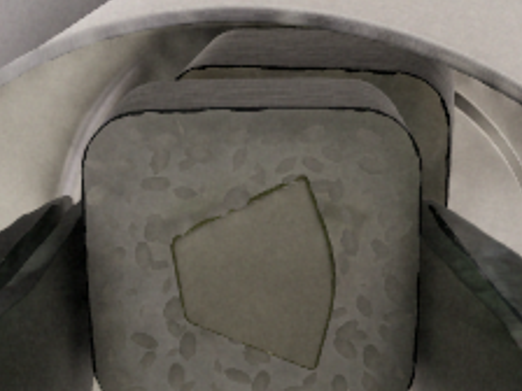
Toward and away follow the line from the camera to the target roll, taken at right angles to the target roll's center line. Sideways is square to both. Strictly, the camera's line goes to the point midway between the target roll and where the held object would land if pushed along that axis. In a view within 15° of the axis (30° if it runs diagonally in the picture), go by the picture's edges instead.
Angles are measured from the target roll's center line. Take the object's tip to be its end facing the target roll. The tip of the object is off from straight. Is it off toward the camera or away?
away
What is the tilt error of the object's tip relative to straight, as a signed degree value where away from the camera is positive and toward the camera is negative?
+10°
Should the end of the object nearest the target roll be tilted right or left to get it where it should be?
right
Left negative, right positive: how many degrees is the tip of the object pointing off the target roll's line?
-7°
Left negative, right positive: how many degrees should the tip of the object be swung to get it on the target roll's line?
7°
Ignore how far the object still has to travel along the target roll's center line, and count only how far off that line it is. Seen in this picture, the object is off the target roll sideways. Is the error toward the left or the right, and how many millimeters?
Toward the left, 5 mm
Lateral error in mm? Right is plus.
-5 mm
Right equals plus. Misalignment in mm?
-5 mm
